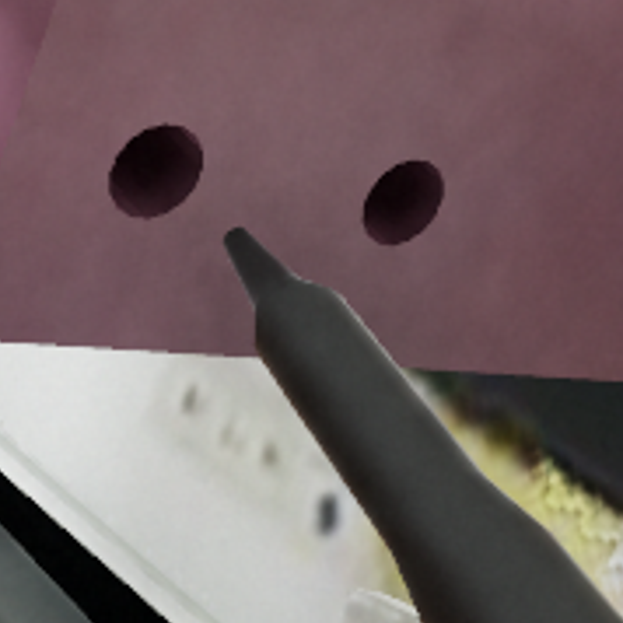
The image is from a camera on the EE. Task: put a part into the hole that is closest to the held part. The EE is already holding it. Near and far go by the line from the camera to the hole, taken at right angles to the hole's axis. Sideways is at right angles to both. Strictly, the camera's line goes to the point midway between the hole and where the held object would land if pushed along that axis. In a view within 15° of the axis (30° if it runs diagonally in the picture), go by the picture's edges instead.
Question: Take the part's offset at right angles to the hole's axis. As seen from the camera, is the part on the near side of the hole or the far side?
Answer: near
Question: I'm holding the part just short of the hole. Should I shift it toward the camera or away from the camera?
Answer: I should shift it away from the camera.
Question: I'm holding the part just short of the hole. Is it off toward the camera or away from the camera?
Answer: It's off toward the camera.
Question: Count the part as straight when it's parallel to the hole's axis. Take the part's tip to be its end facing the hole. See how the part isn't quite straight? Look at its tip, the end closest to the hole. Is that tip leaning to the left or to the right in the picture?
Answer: Right
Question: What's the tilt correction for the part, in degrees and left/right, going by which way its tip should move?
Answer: 6° left
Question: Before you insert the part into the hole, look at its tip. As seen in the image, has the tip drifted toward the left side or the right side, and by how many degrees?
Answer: The right side, 6 degrees
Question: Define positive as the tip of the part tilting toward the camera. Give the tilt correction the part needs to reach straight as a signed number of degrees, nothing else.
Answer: -4
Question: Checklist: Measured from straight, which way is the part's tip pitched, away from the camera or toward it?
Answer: The tip is pitched 4° toward the camera.
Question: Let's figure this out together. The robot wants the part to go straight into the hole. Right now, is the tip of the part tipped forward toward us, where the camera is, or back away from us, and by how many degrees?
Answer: Forward toward us, 4 degrees.
